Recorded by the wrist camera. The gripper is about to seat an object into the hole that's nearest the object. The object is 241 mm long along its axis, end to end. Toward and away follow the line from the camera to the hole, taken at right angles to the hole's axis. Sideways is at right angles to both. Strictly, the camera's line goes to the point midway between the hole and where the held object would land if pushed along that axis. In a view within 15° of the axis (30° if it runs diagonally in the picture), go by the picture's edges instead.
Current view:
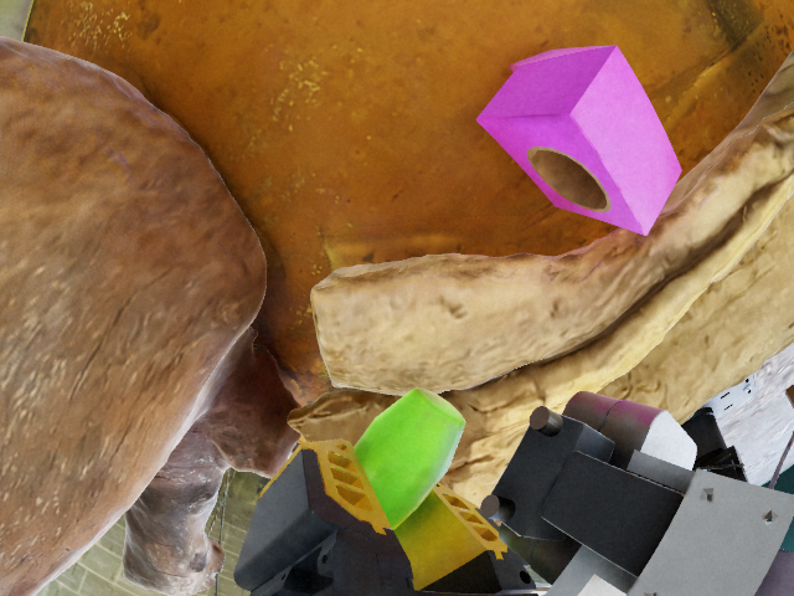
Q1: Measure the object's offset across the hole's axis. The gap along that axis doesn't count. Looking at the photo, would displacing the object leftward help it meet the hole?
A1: Yes
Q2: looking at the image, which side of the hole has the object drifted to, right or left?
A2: right
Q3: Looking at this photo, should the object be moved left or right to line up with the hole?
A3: It should be moved left.
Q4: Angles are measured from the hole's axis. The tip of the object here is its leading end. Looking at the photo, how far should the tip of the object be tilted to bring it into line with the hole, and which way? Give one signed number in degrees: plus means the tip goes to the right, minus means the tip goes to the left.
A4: 5°
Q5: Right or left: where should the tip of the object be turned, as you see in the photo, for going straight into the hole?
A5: right
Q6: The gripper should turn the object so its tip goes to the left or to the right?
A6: So the tip goes to the right.
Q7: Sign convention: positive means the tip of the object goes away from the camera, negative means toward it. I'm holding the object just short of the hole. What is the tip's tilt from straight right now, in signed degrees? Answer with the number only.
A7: 6
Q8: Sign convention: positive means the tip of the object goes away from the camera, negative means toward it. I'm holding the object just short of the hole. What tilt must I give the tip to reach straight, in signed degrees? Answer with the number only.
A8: -6
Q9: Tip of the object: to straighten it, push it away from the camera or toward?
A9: Toward
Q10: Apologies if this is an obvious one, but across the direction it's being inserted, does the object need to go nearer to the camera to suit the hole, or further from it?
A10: further
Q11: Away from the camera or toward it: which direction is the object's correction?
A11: Away from the camera.
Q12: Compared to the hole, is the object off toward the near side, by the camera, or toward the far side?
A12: Toward the near side, 17.4 mm.
